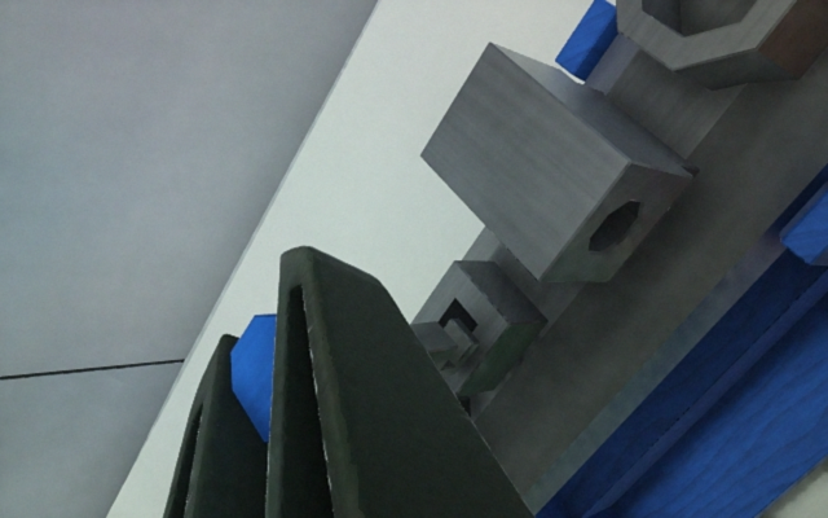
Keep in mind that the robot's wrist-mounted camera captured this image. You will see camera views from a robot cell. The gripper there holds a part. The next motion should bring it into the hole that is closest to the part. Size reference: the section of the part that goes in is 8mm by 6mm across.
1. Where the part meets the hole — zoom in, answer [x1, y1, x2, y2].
[380, 260, 540, 420]
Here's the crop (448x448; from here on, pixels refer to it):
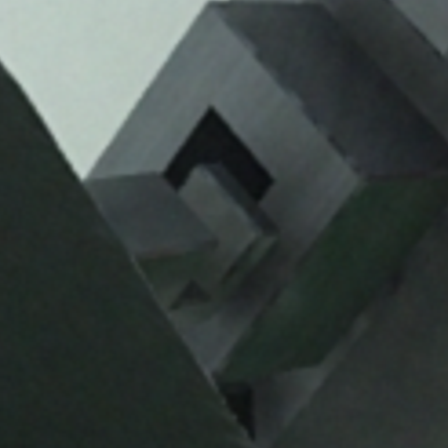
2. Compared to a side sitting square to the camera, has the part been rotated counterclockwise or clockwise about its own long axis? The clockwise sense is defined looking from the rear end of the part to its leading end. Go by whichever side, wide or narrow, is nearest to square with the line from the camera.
Counterclockwise
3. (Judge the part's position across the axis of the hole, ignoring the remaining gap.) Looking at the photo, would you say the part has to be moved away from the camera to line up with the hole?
Yes
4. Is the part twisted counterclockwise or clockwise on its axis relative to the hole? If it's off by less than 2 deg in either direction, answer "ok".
ok
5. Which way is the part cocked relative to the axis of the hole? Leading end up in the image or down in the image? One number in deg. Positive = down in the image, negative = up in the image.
-2.1
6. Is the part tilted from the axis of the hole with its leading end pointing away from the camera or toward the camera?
Away
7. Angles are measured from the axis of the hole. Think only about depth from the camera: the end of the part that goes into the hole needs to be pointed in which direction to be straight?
Toward the camera
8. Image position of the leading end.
(214, 242)
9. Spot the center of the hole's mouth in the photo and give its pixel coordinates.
(205, 192)
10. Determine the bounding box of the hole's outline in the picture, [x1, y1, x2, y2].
[138, 102, 276, 282]
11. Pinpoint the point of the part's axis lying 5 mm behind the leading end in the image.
(168, 250)
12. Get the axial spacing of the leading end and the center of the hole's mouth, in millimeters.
1.3 mm
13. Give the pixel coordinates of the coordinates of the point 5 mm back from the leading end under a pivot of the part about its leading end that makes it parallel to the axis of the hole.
(160, 248)
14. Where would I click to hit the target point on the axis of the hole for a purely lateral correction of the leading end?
(191, 193)
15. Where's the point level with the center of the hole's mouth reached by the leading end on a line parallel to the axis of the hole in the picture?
(228, 240)
